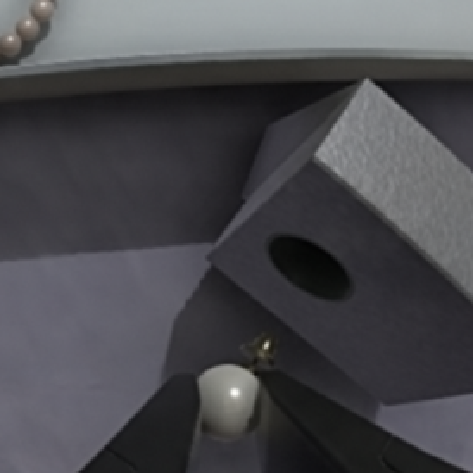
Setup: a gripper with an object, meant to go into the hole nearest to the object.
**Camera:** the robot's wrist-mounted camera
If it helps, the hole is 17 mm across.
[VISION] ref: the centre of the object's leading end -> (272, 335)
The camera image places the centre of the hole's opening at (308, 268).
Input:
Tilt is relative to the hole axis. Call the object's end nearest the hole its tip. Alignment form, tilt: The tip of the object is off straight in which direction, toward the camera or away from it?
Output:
The tip is off straight by 7° toward the camera.
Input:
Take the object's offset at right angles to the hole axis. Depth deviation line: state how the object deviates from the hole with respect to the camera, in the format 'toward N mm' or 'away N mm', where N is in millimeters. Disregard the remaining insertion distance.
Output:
away 1.3 mm
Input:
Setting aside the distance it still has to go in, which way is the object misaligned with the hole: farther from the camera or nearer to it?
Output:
Farther
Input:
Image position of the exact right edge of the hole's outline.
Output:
(347, 294)
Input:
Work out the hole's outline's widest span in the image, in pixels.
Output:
93 px
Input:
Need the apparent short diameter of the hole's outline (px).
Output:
45 px
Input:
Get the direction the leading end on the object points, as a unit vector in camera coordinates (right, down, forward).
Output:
[0.58, -0.78, 0.22]
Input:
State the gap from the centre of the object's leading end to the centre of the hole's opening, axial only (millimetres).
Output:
14.2 mm
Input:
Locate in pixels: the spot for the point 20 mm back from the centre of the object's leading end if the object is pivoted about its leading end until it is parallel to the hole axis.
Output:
(207, 430)
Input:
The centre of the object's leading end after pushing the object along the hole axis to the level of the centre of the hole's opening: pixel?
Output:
(311, 274)
